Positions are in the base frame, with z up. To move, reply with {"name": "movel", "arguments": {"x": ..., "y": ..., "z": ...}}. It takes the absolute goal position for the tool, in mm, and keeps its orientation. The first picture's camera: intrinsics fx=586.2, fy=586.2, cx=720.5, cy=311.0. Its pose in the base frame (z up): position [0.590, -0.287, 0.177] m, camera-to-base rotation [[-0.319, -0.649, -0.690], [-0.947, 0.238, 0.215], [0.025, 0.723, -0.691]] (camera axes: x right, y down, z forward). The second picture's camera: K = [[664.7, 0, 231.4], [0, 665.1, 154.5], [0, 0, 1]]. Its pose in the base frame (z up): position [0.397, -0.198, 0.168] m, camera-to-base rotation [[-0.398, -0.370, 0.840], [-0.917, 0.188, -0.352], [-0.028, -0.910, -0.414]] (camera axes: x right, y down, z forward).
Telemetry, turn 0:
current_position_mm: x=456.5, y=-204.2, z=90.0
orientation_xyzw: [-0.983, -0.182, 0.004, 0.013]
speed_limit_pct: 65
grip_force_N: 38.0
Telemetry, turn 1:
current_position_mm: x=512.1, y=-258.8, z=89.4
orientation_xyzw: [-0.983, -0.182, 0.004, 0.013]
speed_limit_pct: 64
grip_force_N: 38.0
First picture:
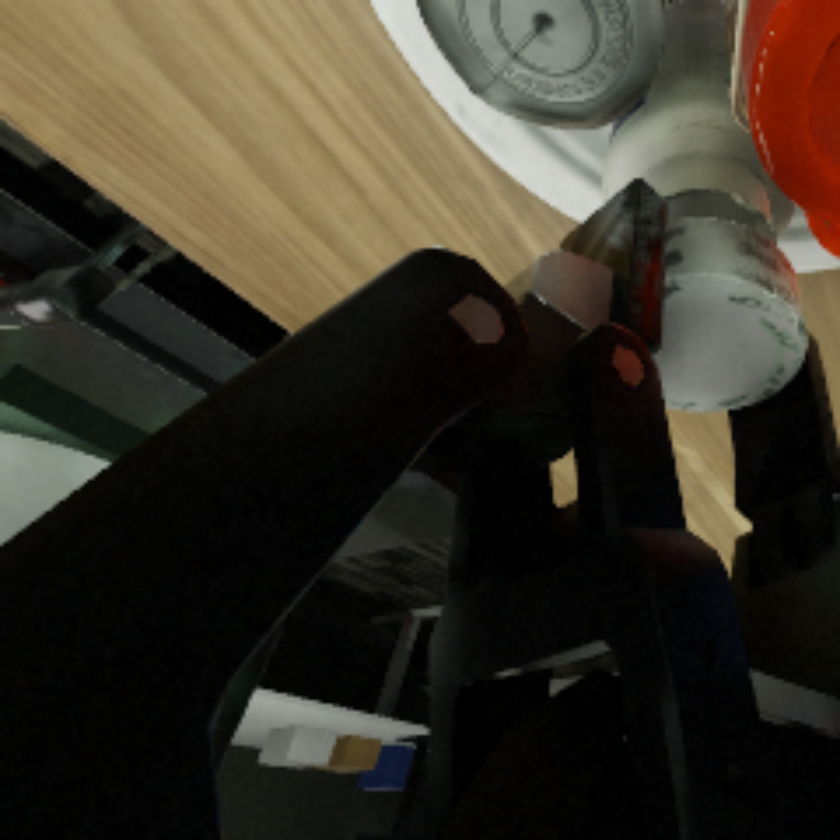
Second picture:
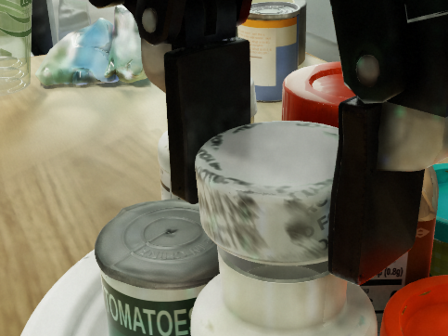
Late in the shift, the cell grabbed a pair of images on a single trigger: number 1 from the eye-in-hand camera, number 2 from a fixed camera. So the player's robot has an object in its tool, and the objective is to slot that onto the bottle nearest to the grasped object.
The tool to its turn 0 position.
{"name": "movel", "arguments": {"x": 456.5, "y": -204.2, "z": 90.0}}

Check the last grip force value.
38.0 N

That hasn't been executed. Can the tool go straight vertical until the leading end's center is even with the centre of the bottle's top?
{"name": "movel", "arguments": {"x": 512.1, "y": -258.8, "z": 81.5}}
